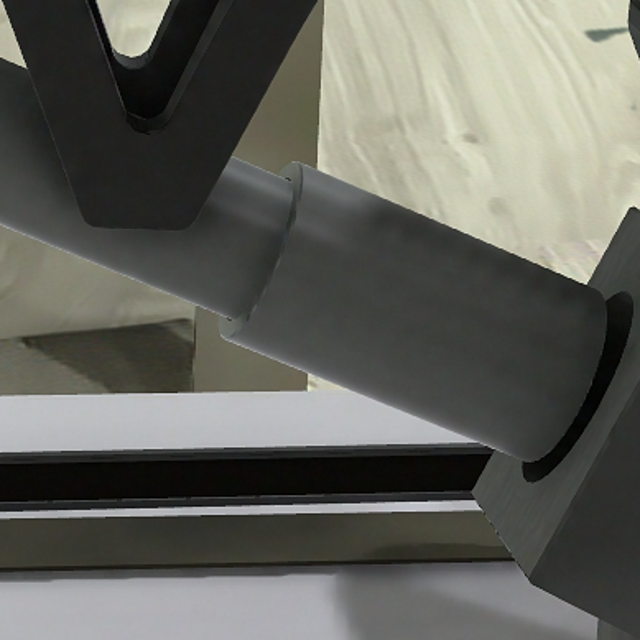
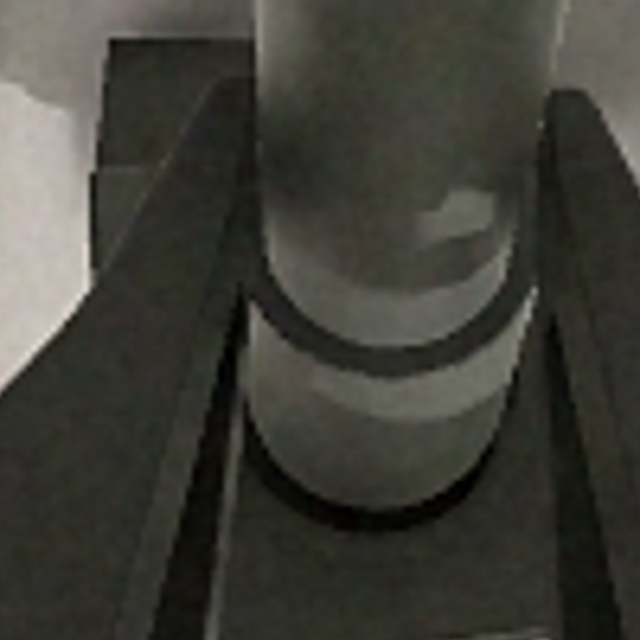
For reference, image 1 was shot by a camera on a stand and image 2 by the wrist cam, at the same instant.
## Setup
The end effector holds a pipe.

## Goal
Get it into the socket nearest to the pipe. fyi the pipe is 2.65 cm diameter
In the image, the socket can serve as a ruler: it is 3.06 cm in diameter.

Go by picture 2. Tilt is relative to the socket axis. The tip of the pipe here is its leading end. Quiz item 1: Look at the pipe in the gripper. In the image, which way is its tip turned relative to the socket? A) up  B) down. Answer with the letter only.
B

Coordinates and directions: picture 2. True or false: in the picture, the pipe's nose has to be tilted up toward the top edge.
True

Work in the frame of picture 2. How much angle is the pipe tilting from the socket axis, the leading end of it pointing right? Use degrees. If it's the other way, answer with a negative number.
5
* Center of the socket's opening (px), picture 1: x=577, y=386
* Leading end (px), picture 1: x=562, y=376
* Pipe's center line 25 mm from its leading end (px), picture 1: x=406, y=311
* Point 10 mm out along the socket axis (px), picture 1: x=516, y=354
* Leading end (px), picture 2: x=375, y=372
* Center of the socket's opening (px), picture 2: x=370, y=374
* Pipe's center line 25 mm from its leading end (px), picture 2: x=382, y=299
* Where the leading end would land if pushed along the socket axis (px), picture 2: x=372, y=377
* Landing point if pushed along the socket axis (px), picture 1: x=577, y=384
